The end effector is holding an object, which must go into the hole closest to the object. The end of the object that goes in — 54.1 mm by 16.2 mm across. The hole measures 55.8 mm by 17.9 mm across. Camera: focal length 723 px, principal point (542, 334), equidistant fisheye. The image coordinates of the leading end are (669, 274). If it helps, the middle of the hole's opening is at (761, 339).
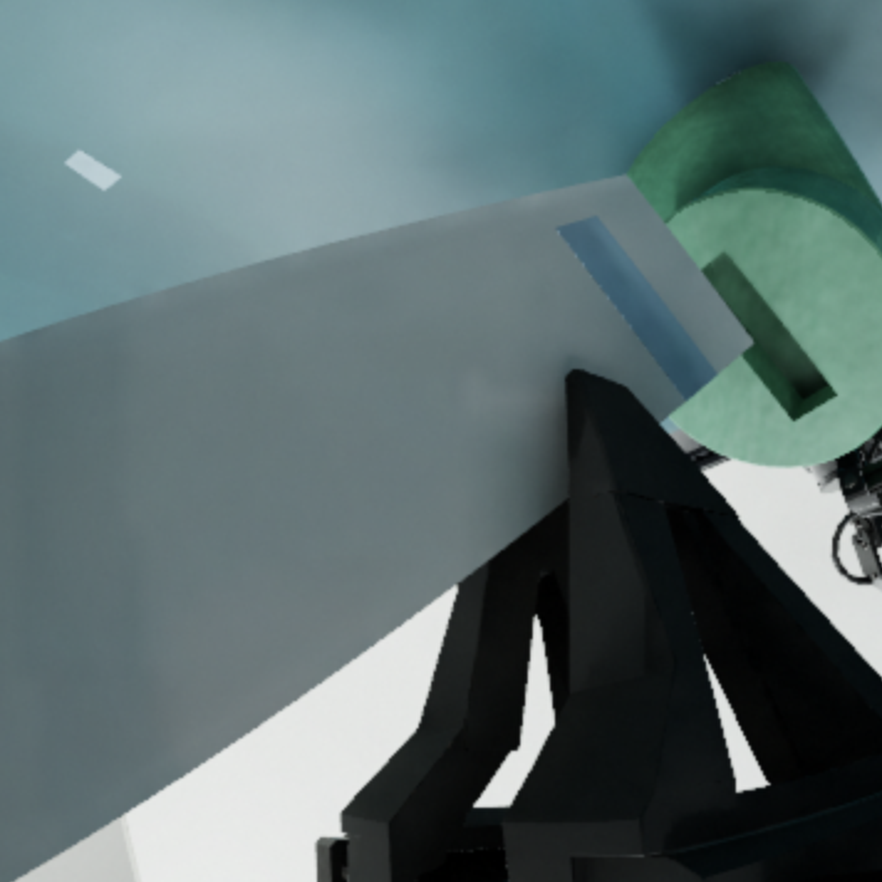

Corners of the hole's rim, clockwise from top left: (683, 283), (724, 250), (837, 395), (793, 421)
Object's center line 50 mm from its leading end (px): (559, 328)
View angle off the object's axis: 30 deg
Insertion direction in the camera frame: [0.51, -0.38, 0.77]
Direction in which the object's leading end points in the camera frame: [0.59, -0.28, 0.76]
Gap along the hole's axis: 32.2 mm
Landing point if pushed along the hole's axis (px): (708, 240)
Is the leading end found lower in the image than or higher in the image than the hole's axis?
Higher
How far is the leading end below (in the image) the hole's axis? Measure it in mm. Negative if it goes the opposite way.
-27.5
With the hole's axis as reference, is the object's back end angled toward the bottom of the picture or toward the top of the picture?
Up
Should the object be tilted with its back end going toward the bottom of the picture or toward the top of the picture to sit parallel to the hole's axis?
Down
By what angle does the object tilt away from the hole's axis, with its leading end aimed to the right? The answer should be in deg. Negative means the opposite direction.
5
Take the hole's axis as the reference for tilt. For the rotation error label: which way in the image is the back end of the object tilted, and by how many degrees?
Left, 5°
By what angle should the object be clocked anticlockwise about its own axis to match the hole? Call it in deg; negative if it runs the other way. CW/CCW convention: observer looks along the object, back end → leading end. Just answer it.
-1
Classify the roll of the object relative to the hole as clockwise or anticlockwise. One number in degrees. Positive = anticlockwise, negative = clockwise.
1
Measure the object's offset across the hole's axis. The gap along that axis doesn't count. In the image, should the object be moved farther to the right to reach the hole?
Yes
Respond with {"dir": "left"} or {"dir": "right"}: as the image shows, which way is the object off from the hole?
{"dir": "left"}
